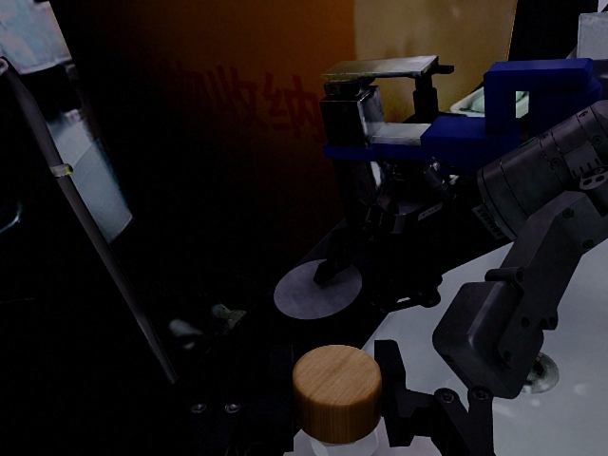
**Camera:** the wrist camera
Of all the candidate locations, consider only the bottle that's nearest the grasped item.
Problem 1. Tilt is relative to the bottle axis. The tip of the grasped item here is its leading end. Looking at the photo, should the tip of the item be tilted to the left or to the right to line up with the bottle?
To the right.
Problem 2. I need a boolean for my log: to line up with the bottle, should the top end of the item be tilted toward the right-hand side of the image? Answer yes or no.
no
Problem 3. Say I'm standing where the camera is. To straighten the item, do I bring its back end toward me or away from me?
Toward
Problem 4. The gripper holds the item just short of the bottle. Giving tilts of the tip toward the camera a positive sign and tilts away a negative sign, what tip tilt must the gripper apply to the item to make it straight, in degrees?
-6°
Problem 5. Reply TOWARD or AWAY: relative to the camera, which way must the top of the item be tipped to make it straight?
TOWARD
